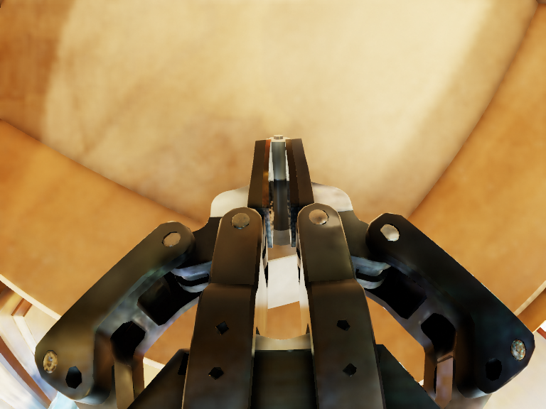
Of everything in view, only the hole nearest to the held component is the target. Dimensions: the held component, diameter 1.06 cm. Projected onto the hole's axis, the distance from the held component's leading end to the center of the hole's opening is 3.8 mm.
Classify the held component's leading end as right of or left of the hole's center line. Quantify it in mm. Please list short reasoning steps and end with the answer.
Leading end at [281, 226], hole at [282, 235]
Gap along the axis ≈ 3.8 mm
Pushed straight in, it lands at [281, 232]
Its miss has a component of 0.9 px left
Scale that way ≈ 2.07 px/mm
Offset = 0.9 / 2.07 = 0.4 mm
Final answer: left, 0.4 mm
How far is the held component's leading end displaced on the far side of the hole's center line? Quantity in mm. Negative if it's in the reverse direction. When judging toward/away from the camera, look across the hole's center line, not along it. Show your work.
Leading end at [281, 226], hole at [282, 235]
Gap along the axis ≈ 3.8 mm
Pushed straight in, it lands at [281, 232]
Its miss has a component of 3.2 px away from the camera
Scale that way ≈ 1.2 px/mm
Offset = 3.2 / 1.2 = 2.7 mm
Final answer: +2.7
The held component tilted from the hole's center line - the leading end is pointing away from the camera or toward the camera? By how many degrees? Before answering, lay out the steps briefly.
If it were straight, the held component would be seen about 56° from end-on
It's seen about 56° from end-on
Its tail end leans 56 - 56 = 0°
Final answer: 0°
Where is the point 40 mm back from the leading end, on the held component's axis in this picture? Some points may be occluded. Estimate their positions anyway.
[278, 145]
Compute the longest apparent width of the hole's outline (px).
32 px
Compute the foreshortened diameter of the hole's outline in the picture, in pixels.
18 px
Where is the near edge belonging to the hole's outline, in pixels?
[283, 245]
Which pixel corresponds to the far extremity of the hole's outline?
[282, 226]
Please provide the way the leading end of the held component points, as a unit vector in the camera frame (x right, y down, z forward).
[0.04, 0.87, 0.48]
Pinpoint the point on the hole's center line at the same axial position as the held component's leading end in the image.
[282, 229]
